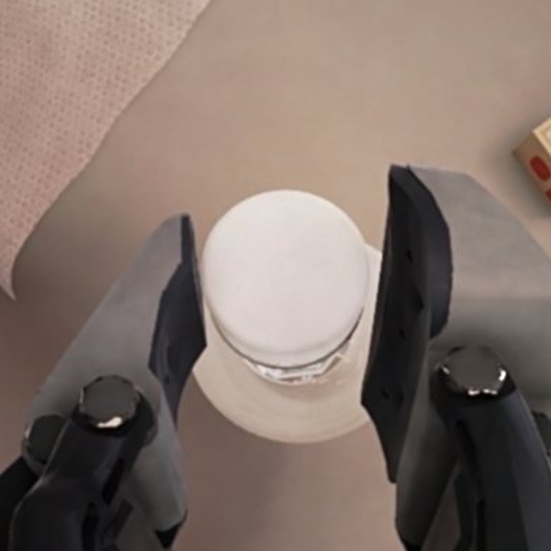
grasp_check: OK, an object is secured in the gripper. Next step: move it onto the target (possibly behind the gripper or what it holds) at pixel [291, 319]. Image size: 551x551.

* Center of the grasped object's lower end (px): [286, 292]
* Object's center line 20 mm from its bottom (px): [283, 268]
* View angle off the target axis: 3°
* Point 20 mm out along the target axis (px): [289, 314]
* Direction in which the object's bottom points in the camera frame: [-0.02, 0.30, 0.95]
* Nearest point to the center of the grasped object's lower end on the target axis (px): [290, 317]
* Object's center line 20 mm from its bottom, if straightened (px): [282, 283]
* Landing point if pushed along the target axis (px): [287, 294]

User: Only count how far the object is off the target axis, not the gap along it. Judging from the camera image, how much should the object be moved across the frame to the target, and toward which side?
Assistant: 1.0 mm toward the right

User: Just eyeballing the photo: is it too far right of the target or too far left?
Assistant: It's too far left.

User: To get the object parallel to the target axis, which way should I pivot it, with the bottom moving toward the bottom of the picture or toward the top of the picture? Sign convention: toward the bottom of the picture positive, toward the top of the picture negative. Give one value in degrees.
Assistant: -8

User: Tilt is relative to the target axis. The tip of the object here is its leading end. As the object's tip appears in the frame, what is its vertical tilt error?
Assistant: Tip tilted down

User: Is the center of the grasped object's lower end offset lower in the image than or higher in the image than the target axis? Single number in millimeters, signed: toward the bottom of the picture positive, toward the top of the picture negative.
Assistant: -5.2

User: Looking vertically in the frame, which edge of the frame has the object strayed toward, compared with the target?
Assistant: The top edge

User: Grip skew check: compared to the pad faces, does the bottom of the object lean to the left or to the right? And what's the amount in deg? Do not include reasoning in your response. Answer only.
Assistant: 0°
